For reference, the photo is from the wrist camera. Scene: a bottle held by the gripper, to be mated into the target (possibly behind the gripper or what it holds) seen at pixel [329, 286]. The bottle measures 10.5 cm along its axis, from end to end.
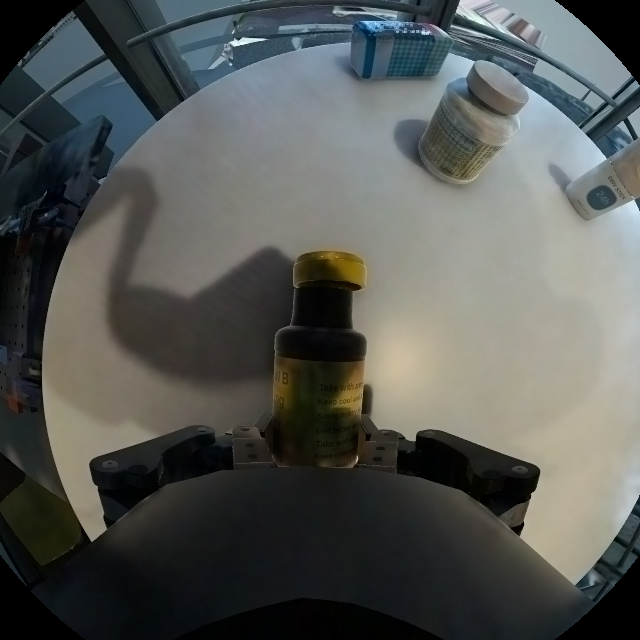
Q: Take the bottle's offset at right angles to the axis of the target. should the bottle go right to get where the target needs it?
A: yes
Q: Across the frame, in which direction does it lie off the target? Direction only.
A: left
